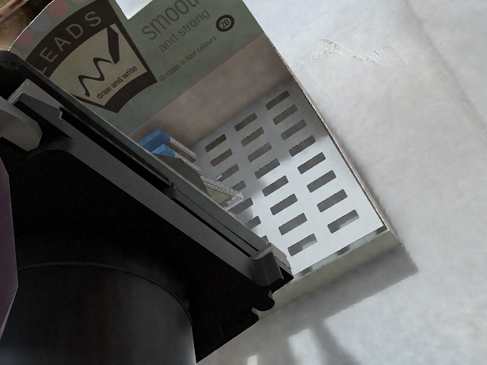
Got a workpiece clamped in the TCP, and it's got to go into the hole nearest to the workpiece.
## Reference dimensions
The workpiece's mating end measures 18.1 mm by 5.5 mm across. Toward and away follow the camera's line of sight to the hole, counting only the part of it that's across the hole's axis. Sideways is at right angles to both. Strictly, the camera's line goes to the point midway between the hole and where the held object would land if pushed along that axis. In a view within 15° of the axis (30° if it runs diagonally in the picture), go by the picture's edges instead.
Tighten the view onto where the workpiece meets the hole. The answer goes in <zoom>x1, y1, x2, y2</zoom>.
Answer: <zoom>180, 140, 280, 240</zoom>
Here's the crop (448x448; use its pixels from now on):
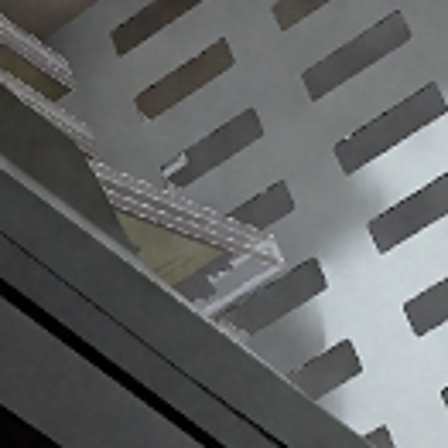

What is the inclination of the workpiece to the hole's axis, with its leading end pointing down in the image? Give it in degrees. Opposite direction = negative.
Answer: -6

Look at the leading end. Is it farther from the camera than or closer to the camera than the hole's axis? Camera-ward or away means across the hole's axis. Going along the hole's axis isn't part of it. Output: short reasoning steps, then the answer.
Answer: Leading end at [231, 283], hole at [271, 303]
Gap along the axis ≈ 5.2 mm
Pushed straight in, it lands at [250, 295]
Its miss has a component of 22.0 px farther from the camera
Scale that way ≈ 5.72 px/mm
Offset = 22.0 / 5.72 = 3.8 mm
So: Farther

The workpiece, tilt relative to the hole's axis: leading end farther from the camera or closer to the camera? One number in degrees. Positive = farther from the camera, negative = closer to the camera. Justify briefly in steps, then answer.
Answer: If it were straight, the workpiece would be seen about 37° from end-on
It's seen about 33° from end-on
Its back end leans 37 - 33 = 4° closer to the camera, so its leading end points farther from the camera
So: +4

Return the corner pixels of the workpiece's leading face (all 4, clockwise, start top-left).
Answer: [174, 299], [275, 234], [289, 267], [187, 331]

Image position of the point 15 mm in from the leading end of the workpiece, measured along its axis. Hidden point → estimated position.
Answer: [172, 262]

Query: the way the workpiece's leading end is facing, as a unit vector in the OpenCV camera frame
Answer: [0.49, 0.23, 0.84]
